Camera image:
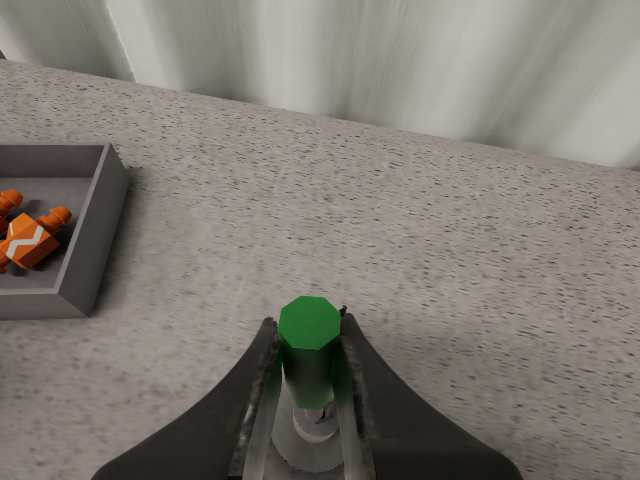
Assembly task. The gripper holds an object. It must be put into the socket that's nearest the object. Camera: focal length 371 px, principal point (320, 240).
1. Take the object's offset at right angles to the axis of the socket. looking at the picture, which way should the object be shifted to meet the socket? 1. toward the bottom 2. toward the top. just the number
2
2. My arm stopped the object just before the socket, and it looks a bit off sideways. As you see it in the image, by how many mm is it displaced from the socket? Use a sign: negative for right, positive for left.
+2.5 mm
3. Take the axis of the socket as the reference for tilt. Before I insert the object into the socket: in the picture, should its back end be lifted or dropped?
Dropped
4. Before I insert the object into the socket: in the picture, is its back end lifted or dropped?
Lifted
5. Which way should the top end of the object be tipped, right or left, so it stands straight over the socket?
It should be tipped right.
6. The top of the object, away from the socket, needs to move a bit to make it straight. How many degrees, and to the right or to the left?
3.7° to the right
